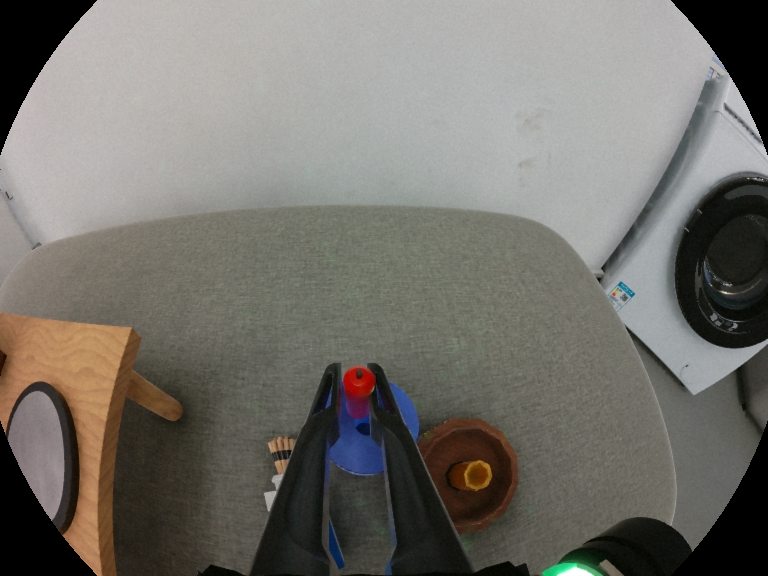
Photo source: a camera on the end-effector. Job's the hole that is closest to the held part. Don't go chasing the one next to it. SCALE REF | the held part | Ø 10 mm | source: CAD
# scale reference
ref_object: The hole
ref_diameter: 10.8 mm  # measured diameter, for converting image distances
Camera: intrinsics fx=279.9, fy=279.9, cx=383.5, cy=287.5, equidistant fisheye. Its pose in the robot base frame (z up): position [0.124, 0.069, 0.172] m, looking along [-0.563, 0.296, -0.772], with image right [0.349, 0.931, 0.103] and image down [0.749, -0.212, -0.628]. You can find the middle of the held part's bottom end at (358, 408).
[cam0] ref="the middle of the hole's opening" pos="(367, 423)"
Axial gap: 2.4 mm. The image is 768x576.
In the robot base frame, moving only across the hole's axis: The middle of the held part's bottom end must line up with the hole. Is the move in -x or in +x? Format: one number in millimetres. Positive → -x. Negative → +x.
-7.2
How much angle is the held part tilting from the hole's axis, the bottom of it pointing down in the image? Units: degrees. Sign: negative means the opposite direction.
0
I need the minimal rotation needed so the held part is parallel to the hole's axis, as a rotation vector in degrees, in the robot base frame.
[-1, 1, 0]
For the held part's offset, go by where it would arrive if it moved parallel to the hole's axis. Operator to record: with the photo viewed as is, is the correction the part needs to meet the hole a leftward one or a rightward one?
Rightward
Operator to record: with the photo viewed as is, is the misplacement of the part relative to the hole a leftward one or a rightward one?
Leftward
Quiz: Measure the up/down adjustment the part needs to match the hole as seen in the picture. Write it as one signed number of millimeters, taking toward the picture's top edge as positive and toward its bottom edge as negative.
-6.1 mm
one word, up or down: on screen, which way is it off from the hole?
up
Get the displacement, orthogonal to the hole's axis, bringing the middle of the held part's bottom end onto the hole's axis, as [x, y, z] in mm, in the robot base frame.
[7.2, 1.6, 0.0]
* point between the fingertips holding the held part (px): (358, 364)
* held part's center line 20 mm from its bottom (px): (358, 394)
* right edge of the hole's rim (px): (380, 423)
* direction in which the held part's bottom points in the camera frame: [-0.09, 0.63, 0.77]
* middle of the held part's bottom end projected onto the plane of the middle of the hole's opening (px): (358, 409)
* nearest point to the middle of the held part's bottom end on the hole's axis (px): (367, 422)
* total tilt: 1°
